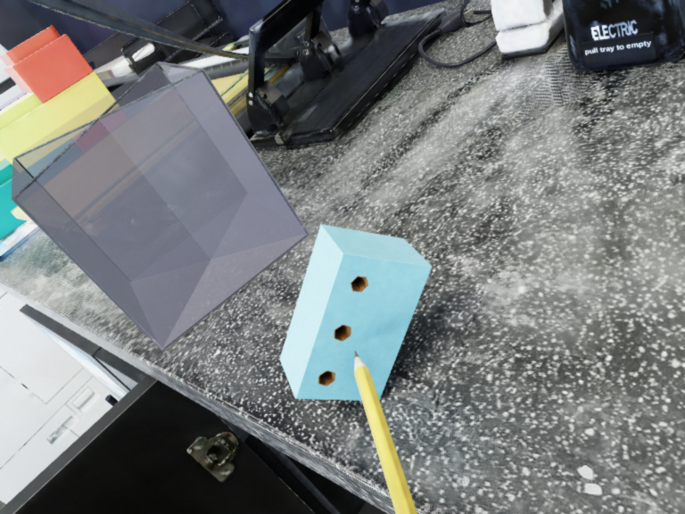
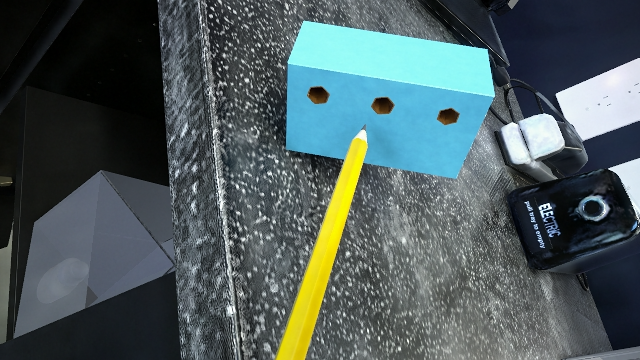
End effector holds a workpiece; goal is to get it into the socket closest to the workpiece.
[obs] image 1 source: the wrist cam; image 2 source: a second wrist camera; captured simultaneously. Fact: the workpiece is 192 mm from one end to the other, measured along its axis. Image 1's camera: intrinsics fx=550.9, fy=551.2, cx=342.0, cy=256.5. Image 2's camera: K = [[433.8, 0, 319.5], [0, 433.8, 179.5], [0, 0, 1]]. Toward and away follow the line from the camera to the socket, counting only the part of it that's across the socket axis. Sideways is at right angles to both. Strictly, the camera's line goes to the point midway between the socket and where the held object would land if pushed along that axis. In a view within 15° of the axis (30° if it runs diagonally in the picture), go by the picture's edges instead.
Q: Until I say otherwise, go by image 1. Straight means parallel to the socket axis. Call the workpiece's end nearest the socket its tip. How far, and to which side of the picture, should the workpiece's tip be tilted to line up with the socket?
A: 9° to the left
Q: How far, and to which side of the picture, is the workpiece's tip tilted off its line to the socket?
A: 9° to the right
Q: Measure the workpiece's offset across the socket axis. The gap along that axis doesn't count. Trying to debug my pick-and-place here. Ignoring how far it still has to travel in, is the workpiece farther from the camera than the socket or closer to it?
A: Farther
